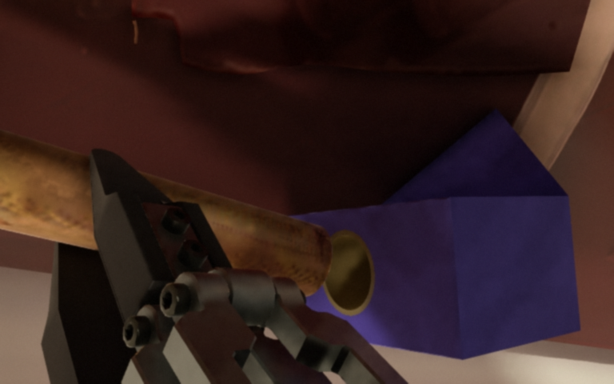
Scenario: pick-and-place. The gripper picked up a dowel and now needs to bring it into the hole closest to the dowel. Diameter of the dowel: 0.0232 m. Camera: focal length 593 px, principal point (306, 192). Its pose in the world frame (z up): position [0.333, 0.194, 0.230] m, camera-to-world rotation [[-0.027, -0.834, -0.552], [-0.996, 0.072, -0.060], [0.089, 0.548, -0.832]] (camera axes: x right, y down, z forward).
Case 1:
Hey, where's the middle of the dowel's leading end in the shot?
(312, 261)

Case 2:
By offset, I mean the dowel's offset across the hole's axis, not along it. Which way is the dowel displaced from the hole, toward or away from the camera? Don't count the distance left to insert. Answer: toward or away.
away

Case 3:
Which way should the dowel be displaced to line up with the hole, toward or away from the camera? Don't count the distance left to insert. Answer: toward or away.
toward

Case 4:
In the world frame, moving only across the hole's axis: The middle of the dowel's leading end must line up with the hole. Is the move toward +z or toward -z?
+z

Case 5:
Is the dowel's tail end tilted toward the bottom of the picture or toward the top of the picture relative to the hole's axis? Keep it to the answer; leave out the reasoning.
Up

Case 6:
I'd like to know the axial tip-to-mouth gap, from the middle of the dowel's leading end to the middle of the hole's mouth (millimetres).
13 mm

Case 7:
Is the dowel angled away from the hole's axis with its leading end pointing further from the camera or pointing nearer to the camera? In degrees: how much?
Nearer, 0.5 degrees

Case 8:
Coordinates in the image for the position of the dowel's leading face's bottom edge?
(307, 296)

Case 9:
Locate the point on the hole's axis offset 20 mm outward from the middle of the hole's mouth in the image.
(296, 277)

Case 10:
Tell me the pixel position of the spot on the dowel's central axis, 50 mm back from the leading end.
(168, 223)

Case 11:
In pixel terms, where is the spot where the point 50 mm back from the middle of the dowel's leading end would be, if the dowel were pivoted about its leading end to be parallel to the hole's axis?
(165, 273)

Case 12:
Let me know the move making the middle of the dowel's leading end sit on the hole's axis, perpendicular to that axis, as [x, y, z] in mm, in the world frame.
[-3.1, -0.6, 3.7]

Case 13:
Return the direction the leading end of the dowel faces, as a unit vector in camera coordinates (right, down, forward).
[0.81, 0.27, 0.51]

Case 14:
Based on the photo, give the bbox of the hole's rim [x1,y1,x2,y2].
[323, 235, 371, 309]

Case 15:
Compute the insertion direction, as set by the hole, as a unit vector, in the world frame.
[-0.34, -0.85, -0.41]

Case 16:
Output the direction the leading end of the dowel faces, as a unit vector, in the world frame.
[-0.53, -0.82, -0.21]

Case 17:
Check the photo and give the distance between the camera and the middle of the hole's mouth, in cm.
20.1 cm

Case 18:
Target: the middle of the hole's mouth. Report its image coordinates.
(346, 272)

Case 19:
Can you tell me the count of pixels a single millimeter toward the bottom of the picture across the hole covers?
3.0

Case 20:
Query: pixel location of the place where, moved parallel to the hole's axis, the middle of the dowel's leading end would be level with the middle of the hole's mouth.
(342, 258)

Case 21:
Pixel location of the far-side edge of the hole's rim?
(323, 274)
